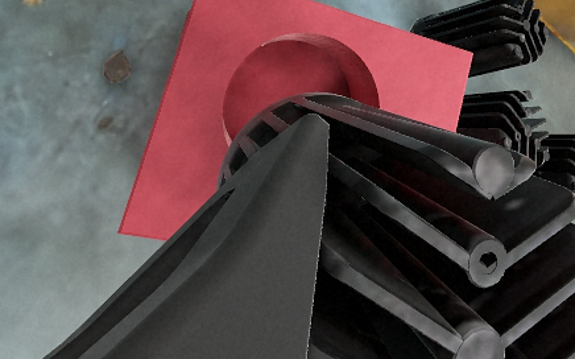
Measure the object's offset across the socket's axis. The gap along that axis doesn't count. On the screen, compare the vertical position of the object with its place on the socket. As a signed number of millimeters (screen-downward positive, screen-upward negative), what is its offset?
+16.8 mm
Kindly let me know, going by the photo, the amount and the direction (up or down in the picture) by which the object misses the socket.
Down, 16.8 mm
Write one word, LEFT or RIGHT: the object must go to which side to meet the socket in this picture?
RIGHT
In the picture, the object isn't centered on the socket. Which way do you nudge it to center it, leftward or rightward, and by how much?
Rightward, 3.1 mm
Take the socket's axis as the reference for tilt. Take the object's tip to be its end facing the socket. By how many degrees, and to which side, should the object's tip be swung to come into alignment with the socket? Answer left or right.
2 degrees, right
